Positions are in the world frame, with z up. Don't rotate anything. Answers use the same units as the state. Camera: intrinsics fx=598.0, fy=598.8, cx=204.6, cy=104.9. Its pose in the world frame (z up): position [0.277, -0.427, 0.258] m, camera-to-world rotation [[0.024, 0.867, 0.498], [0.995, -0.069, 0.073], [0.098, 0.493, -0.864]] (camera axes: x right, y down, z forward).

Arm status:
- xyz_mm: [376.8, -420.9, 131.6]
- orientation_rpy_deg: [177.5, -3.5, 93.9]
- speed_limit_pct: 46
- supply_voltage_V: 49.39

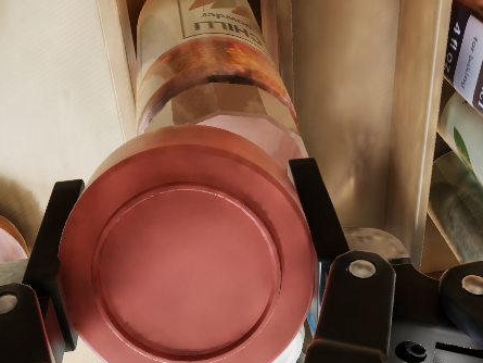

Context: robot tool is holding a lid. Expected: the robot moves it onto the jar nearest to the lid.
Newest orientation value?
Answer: [177.5, -3.5, 93.9]
